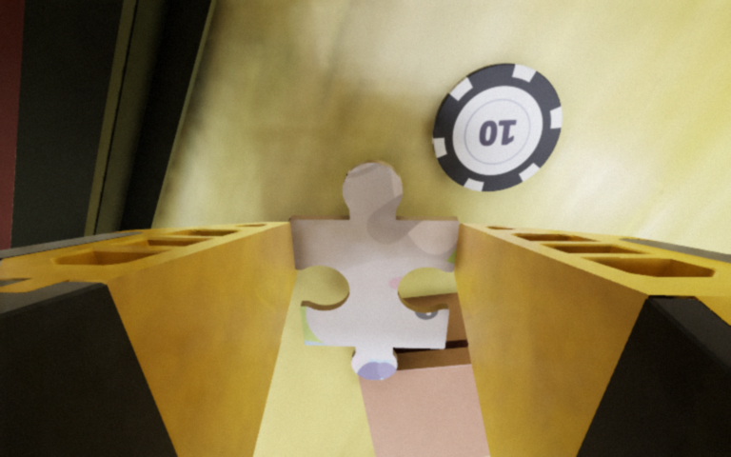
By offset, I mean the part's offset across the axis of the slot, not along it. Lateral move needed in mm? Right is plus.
23.9 mm

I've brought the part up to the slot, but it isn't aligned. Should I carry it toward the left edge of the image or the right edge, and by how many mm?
The right edge, 23.9 mm

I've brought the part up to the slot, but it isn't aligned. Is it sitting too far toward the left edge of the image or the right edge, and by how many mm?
The left edge, 23.9 mm

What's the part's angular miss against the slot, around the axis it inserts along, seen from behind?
2 degrees clockwise

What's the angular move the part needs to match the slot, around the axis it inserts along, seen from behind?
2 degrees counterclockwise

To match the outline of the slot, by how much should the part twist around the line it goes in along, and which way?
Anticlockwise, 2°.

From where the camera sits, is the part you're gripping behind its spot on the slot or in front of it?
In front

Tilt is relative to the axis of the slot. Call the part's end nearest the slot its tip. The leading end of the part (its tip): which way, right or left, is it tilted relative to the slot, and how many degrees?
Left, 7°

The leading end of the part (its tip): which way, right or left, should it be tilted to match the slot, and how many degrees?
Right, 7°
